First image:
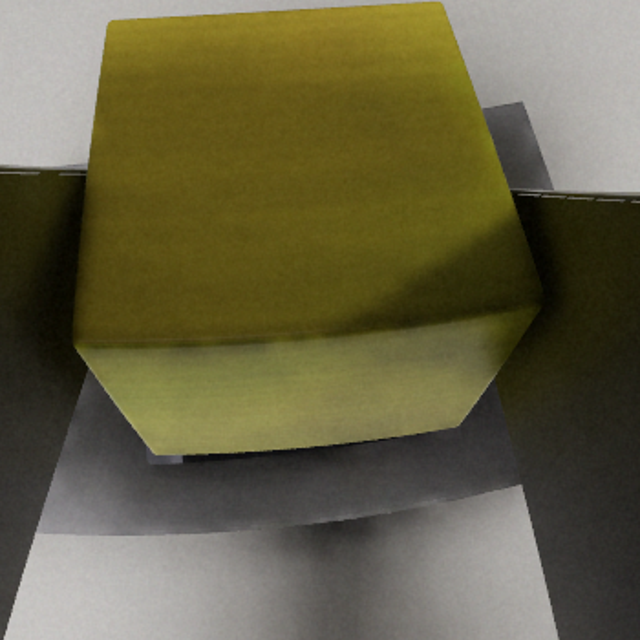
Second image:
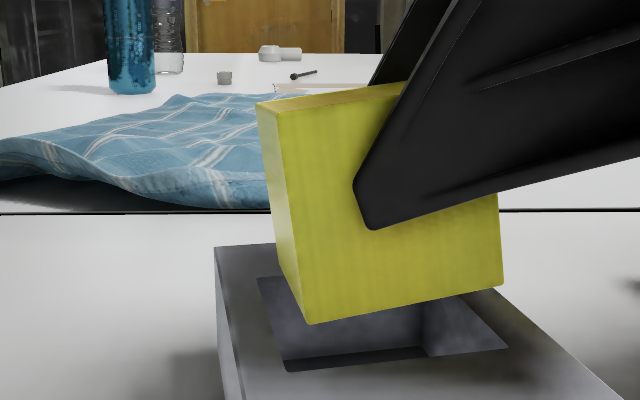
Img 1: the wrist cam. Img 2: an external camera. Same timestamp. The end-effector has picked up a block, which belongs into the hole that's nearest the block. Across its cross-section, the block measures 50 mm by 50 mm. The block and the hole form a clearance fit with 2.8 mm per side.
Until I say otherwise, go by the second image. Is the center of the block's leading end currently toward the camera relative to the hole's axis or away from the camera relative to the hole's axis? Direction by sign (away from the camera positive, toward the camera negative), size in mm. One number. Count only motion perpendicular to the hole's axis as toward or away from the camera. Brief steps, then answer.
The second image: bottom at (379, 274), hole at (368, 308)
The first image: bottom at (293, 314), hole at (282, 311)
Let g be the gap along the axis, d the offset away from the second image's camera, and s the offset to the right in the second image
s ≈ 2.8 mm
In the second image it looks 9.5 mm out along the axis: 0.9 g + 0.43 d = 9.5
In the first image it looks 1.6 mm across the axis (right is positive): 0.87 d - 0.49 s = 1.6
Solving: g = 8.9 mm, d = 3.4 mm
Answer: 3.4

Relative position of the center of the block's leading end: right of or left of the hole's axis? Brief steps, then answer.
Bottom at (379, 274), hole at (368, 308)
Gap along the axis ≈ 8.9 mm
Pushed straight in, it lands at (378, 304)
Its miss has a component of 10.0 px right
Scale that way ≈ 3.61 px/mm
Offset = 10.0 / 3.61 = 2.8 mm
Answer: right

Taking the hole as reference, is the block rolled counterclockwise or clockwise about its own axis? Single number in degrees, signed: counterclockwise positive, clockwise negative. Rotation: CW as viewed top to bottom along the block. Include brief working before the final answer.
Across its bottom, its midline runs from (291, 292) to (464, 258)
Matched to the hole, that would run from (291, 292) to (463, 257)
So it's rolled about 1° clockwise
Answer: -1

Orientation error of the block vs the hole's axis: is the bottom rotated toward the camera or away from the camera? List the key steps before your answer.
If it were straight, the block would be seen about 67° from end-on
It's seen about 70° from end-on
Its top leans 70 - 67 = 3° away from the camera, so its bottom points toward the camera
Answer: toward
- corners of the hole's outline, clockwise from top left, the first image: (137, 200), (399, 165), (457, 426), (147, 464)
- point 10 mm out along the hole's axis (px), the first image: (277, 295)
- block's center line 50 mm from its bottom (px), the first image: (291, 143)
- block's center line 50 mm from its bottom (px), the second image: (358, 93)
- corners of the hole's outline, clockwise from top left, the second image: (255, 277), (425, 264), (510, 347), (286, 372)
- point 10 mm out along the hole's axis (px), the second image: (369, 275)
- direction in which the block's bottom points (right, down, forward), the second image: [0.13, 0.97, 0.22]
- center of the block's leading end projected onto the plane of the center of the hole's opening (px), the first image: (297, 327)
